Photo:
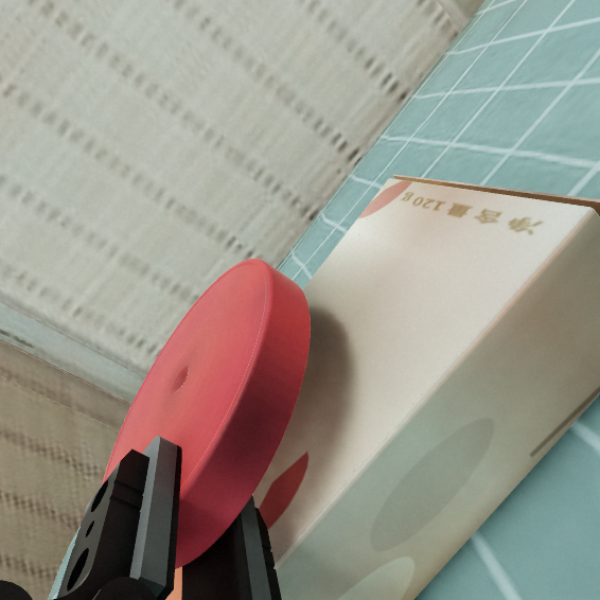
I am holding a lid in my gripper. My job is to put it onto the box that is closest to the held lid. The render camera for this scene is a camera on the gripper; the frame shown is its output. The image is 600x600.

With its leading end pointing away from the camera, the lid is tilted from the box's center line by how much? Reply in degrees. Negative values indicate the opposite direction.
-1

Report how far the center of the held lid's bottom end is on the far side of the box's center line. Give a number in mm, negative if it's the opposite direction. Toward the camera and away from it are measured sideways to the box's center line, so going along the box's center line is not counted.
0.3

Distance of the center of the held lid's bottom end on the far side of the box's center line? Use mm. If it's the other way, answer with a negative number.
0.3
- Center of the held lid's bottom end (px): [216, 398]
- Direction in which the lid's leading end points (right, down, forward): [0.79, 0.54, 0.30]
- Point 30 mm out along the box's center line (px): [182, 399]
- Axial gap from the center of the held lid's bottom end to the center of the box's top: 18.9 mm
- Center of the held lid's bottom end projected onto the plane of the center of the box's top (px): [259, 420]
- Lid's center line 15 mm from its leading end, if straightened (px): [180, 379]
